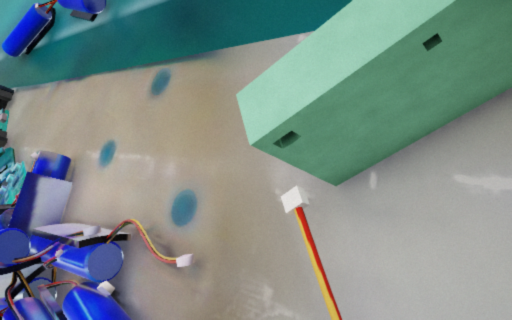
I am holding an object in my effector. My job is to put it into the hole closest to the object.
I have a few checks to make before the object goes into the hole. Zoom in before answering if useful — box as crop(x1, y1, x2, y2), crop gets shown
crop(150, 60, 410, 320)
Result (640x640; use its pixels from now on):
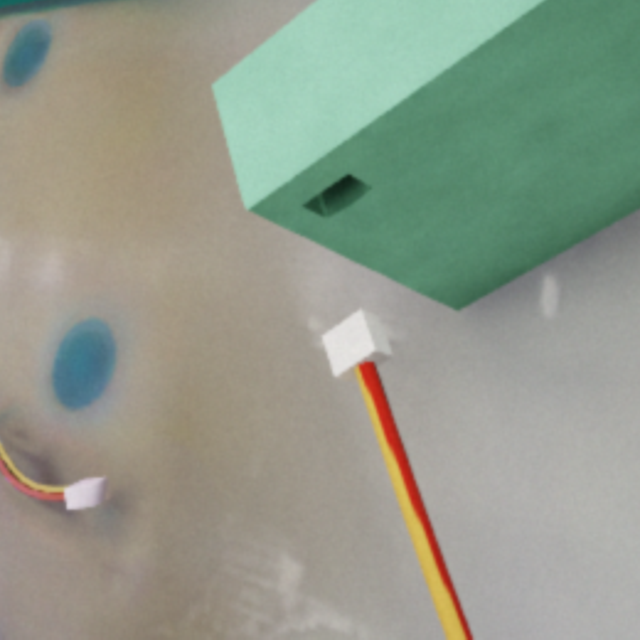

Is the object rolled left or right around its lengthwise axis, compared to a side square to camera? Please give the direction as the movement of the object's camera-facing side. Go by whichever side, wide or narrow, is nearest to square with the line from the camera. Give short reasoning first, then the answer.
Across its leading end, its midline runs from [332, 339] to [371, 312]
Square to the camera, that would run from [325, 332] to [377, 318]
So it's rolled about 33° left
=> left

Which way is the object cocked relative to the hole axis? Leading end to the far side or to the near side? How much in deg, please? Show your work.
If it were straight, the object would be seen about 64° from end-on
It's seen about 57° from end-on
Its tail end leans 64 - 57 = 7° to the near side, so its leading end points to the far side
=> far side, 7°

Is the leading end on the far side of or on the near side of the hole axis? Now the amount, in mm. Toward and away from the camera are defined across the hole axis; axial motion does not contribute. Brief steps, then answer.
Leading end at [351, 325], hole at [338, 197]
Gap along the axis ≈ 11.7 mm
Pushed straight in, it lands at [323, 235]
Its miss has a component of 31.7 px to the far side
Scale that way ≈ 4.93 px/mm
Offset = 31.7 / 4.93 = 6.4 mm
=> far side, 6.4 mm

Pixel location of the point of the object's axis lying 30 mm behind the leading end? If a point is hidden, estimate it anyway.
[430, 609]

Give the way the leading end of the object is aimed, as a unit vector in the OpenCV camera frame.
[-0.17, -0.76, 0.63]

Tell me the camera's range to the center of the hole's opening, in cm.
10.3 cm
